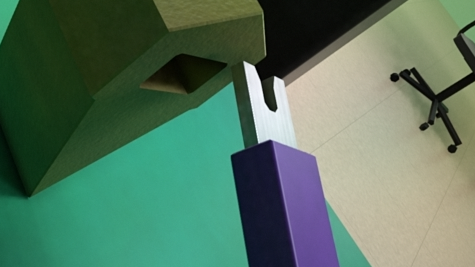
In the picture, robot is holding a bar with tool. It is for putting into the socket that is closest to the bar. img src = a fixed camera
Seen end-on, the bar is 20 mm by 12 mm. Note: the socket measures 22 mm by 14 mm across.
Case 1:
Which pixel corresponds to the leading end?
(257, 73)
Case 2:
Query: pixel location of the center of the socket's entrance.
(184, 75)
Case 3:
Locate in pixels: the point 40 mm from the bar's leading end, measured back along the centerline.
(288, 233)
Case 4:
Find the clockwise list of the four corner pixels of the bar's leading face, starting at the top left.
(229, 66), (243, 59), (283, 80), (270, 85)
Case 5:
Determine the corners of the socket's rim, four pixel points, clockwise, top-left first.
(136, 87), (179, 52), (230, 63), (189, 94)
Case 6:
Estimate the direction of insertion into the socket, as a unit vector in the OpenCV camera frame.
[-0.41, -0.84, 0.36]
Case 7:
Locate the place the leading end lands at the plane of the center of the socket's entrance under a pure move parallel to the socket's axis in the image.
(246, 54)
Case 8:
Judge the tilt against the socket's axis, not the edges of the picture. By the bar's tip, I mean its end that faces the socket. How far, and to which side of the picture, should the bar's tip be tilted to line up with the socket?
16° to the left
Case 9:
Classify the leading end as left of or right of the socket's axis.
Right
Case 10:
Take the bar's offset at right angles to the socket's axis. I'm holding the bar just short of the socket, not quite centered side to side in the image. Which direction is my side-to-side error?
Rightward.
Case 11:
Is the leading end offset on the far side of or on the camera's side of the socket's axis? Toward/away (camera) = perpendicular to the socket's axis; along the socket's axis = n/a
Far side
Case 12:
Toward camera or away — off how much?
6.5 mm away from the camera.
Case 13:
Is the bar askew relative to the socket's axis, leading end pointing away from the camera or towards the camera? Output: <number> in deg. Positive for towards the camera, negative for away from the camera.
-5
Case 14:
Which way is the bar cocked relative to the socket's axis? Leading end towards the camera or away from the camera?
Away
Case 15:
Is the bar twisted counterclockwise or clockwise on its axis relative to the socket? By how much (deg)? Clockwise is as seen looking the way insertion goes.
Counterclockwise, 1 degree
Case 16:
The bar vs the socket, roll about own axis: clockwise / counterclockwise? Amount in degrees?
Counterclockwise, 1 degree
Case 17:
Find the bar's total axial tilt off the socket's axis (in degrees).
17 degrees
